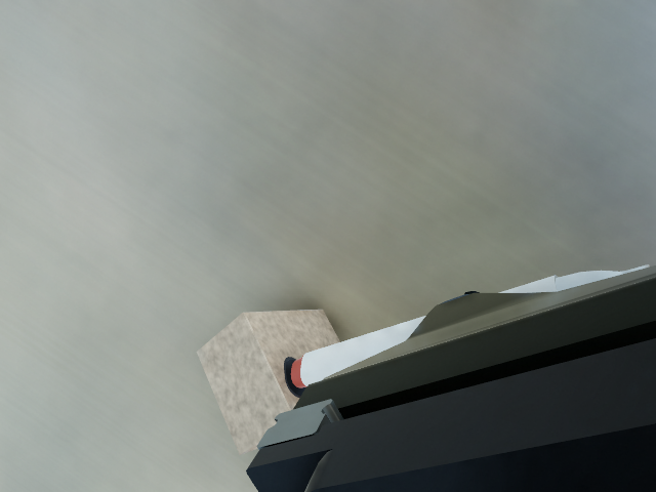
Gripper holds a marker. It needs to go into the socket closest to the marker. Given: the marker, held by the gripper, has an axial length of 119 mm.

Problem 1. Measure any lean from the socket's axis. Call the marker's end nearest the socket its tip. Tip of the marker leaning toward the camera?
No

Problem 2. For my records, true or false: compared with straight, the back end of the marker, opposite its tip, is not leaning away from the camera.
True

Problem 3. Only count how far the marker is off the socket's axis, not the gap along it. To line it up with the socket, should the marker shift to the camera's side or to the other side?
the other side

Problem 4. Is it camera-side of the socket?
Yes.

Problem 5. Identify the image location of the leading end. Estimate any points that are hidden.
(298,374)

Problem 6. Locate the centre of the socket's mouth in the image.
(299,378)

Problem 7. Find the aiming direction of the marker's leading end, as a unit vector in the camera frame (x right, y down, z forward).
[-0.76, 0.34, 0.55]

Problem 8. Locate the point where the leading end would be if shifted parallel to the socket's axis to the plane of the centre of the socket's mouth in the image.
(289,381)

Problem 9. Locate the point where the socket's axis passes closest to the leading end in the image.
(308,371)

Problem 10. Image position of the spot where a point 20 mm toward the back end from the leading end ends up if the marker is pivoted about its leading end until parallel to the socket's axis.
(338,346)
